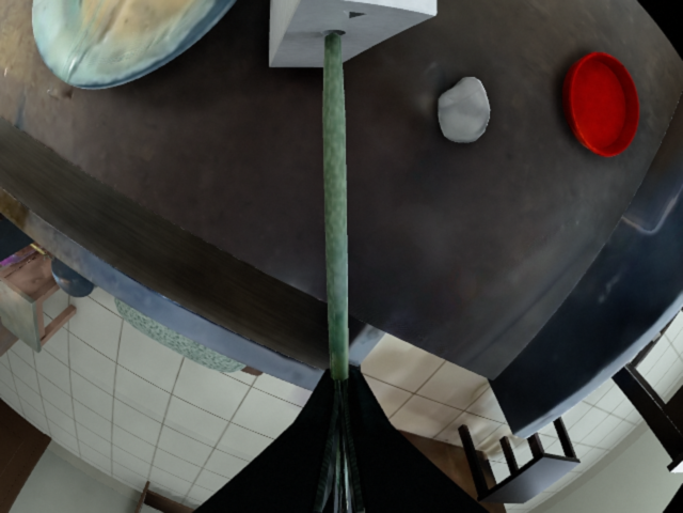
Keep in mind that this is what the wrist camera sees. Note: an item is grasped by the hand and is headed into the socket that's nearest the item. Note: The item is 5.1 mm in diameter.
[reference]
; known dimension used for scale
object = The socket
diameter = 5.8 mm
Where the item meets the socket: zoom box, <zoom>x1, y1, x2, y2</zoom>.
<zoom>270, 0, 410, 140</zoom>
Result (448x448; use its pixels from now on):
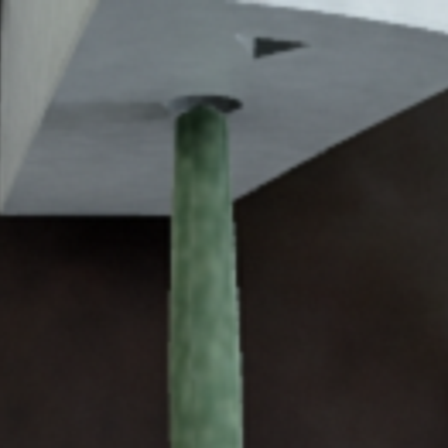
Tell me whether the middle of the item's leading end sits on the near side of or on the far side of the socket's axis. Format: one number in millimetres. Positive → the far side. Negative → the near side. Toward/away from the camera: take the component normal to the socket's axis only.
0
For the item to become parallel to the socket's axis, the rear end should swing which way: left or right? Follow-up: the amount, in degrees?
1° left
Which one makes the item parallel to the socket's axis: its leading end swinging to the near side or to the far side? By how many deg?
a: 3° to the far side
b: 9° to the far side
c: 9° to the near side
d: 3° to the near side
c
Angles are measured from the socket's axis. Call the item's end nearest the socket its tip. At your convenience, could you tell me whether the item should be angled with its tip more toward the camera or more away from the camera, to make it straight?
Toward
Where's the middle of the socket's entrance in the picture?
(204, 104)
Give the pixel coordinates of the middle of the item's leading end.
(200, 109)
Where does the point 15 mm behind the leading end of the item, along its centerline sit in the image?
(203, 288)
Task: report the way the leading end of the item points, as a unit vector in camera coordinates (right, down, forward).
[-0.02, -0.97, -0.25]
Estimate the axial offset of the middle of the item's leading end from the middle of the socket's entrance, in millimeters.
0
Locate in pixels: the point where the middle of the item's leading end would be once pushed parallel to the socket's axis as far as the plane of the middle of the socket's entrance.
(200, 105)
